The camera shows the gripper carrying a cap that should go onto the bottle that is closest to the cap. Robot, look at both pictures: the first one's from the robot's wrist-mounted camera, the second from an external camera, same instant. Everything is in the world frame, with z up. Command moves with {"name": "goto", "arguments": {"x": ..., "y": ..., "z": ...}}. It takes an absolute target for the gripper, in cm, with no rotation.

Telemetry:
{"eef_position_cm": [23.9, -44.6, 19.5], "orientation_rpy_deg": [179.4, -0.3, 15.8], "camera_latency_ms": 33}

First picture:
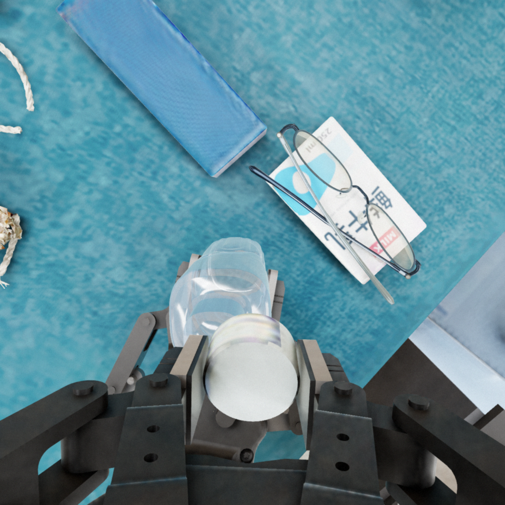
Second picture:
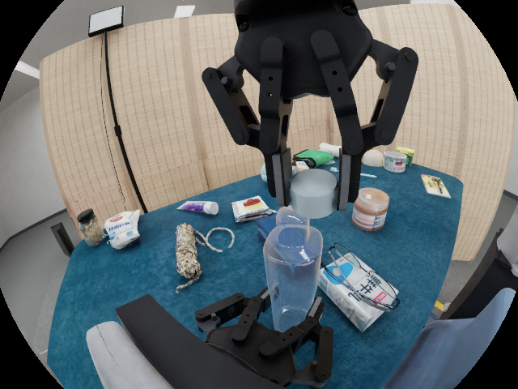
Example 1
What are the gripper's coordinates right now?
[23.9, -44.6, 19.5]
